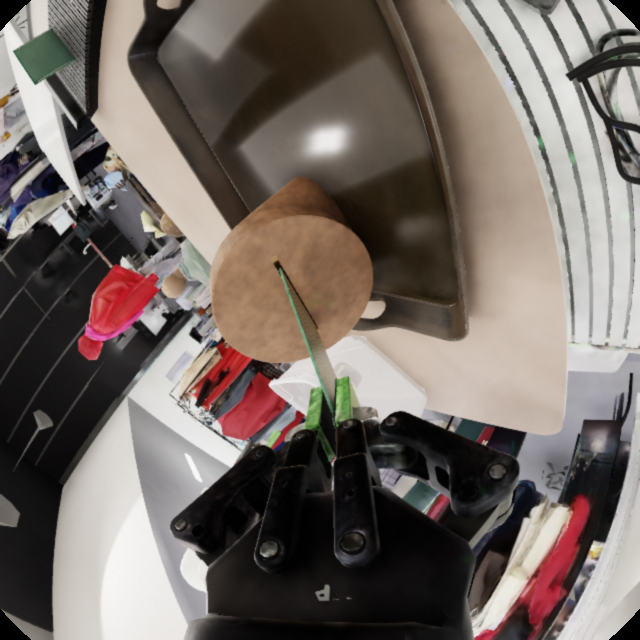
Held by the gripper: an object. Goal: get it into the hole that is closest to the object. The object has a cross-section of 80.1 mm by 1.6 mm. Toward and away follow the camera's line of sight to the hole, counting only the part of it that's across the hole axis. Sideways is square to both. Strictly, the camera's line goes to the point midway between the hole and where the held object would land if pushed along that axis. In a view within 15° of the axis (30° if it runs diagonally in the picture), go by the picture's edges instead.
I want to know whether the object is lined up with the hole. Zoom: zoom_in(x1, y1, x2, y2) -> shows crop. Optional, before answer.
zoom_in(150, 200, 390, 440)
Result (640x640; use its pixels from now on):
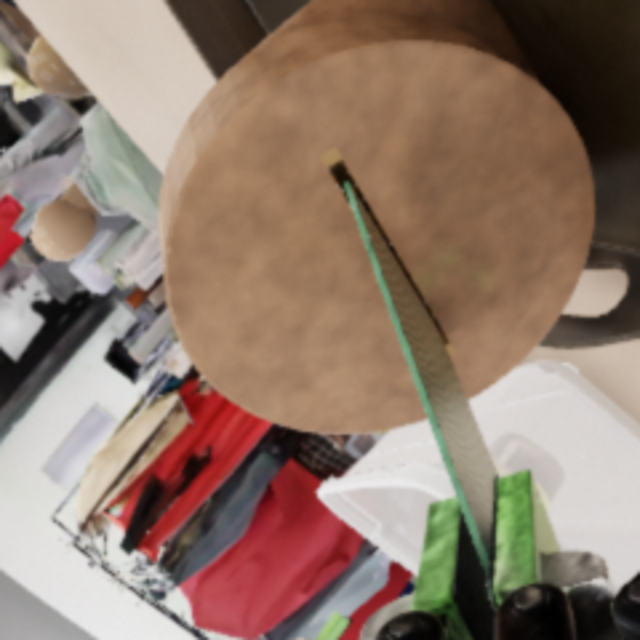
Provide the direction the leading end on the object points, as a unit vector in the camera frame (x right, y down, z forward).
[-0.31, -0.72, 0.62]
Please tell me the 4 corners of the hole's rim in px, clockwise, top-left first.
(327, 168), (341, 159), (450, 343), (438, 350)
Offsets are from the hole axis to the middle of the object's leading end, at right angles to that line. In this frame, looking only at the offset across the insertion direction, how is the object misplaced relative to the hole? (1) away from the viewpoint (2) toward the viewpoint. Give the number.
2
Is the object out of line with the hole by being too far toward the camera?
Yes
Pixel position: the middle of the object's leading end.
(398, 268)
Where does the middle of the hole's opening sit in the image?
(394, 264)
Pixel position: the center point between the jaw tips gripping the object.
(496, 526)
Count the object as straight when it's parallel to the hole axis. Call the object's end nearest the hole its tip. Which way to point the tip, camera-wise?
Away from the camera.
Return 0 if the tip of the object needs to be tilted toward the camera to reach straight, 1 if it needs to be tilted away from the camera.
1
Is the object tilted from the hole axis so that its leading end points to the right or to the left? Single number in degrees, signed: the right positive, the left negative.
7
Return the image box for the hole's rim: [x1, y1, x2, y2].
[327, 159, 450, 350]
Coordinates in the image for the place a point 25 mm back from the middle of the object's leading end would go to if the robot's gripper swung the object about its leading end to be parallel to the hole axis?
(424, 313)
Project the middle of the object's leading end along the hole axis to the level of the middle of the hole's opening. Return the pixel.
(391, 257)
